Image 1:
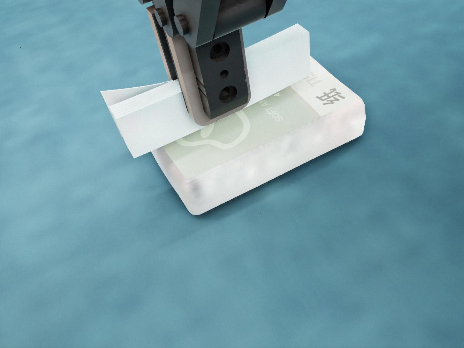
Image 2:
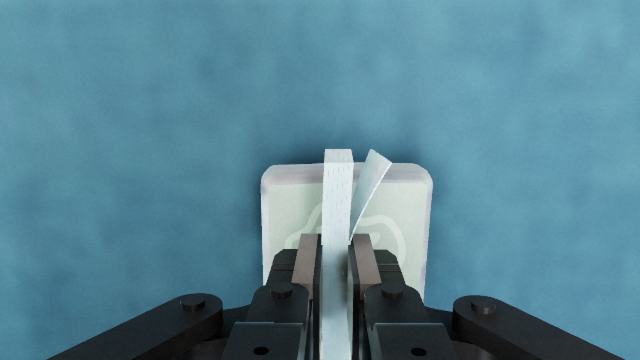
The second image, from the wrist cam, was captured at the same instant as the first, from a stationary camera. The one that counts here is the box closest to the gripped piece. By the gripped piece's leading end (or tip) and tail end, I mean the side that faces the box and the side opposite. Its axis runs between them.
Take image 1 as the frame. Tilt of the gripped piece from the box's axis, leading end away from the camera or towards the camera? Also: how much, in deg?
2° away
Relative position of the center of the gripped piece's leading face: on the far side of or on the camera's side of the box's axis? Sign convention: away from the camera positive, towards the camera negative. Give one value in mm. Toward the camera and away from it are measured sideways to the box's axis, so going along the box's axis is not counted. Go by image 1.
-5.6
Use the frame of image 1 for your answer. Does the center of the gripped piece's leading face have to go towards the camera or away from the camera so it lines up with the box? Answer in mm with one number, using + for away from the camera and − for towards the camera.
5.6
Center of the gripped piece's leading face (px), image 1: x=219, y=107
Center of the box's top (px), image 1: x=244, y=101
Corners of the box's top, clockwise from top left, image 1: x=136, y=106, x=290, y=41, x=362, y=96, x=183, y=180
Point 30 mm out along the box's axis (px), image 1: x=233, y=31
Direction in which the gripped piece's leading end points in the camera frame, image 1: [0.15, 0.66, 0.74]
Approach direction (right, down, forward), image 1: [0.15, 0.68, 0.72]
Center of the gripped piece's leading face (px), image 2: x=341, y=264
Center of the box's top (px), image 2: x=346, y=290
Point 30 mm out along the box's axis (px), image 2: x=352, y=342
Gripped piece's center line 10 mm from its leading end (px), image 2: x=342, y=277
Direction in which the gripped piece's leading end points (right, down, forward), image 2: [0.01, -0.25, 0.97]
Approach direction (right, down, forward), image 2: [-0.01, -0.27, 0.96]
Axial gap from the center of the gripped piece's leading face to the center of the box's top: 3.4 mm
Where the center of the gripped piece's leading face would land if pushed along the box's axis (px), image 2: x=341, y=259
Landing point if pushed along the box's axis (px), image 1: x=221, y=114
